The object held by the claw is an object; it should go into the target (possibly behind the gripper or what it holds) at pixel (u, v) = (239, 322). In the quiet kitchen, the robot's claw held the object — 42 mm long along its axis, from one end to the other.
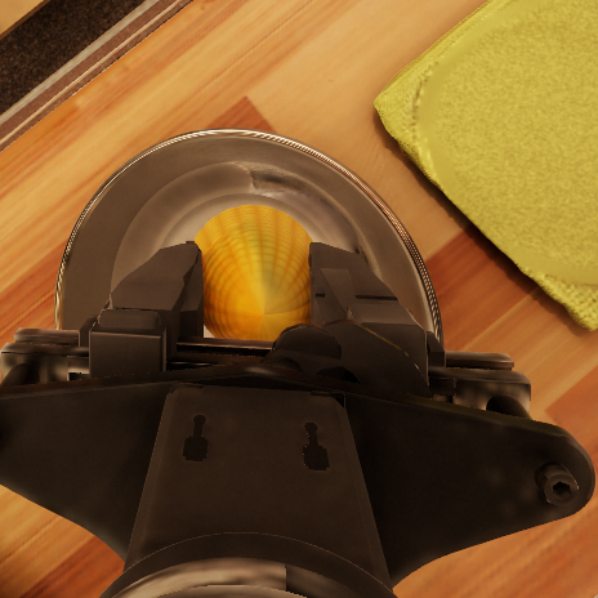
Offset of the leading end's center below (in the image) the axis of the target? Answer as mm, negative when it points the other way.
-14.5
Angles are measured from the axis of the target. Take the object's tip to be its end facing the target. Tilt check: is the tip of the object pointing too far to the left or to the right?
left
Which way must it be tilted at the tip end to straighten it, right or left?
right
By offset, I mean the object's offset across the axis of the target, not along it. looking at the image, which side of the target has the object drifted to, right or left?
right
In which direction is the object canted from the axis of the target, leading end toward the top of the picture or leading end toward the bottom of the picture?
up
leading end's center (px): x=253, y=275
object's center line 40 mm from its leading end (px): x=262, y=312
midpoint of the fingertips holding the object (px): x=254, y=291
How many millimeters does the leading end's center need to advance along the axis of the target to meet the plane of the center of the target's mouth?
Unclear when looking along the axis: about 4 to 25 mm. A look from the side would help.
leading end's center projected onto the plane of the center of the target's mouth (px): x=254, y=272
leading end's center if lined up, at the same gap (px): x=238, y=327
